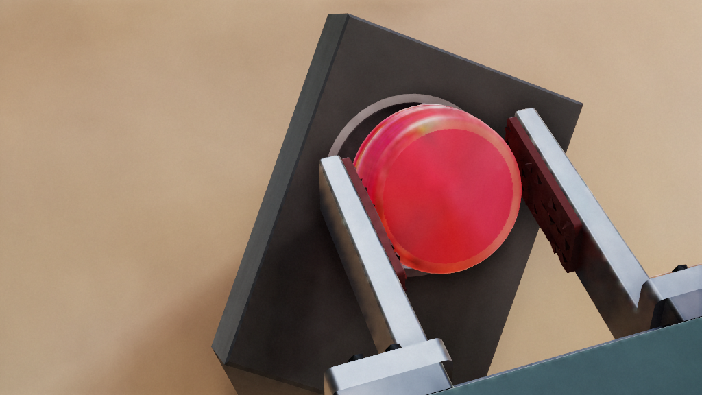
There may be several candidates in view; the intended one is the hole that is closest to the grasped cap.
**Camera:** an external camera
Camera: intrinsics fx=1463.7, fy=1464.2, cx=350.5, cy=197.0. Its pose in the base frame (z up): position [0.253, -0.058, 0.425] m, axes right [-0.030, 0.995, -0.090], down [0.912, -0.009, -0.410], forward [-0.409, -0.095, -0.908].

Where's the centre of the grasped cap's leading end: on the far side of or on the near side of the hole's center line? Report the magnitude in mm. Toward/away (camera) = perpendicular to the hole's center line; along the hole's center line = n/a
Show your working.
Leading end at (426, 184), hole at (412, 185)
Gap along the axis ≈ 3.6 mm
Pushed straight in, it lands at (422, 182)
Its miss has a component of 9.1 px to the far side
Scale that way ≈ 3.73 px/mm
Offset = 9.1 / 3.73 = 2.4 mm
Answer: 2.4 mm to the far side

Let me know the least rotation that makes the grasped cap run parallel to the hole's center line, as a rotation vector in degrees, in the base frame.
[2, -4, 1]

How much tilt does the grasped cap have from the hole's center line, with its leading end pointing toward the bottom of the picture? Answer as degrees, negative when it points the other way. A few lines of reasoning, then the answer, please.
Leading end at (426, 184)
10 mm back along its center line: (439, 191)
If it were straight, that would be at (438, 188)
The difference has a component of 2.7 px toward the bottom of the picture
At about 4.05 px/mm, that's 2.7 / 4.05 = 0.7 mm
Its tail end leans asin(0.7 / 10) = 4° that way, so its leading end points toward the top of the picture
Answer: -4

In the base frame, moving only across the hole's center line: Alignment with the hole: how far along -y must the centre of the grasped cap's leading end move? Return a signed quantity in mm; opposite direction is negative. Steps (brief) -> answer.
Move toward the bottom of the picture ≈ 1.6 mm, along [0.86, -0.34, -0.38]
Move to the far side ≈ -2.4 mm, along [0.15, 0.88, -0.45]
y: 1.6 × -0.34 + -2.4 × 0.88 = -2.7 mm
Answer: 2.7

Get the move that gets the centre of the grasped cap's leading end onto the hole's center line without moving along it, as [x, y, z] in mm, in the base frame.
[1.0, -2.7, 0.5]

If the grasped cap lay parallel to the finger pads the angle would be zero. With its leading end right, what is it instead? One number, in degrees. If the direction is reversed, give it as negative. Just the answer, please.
0
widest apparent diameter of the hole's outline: 167 px
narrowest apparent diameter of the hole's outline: 159 px
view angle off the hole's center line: 17°
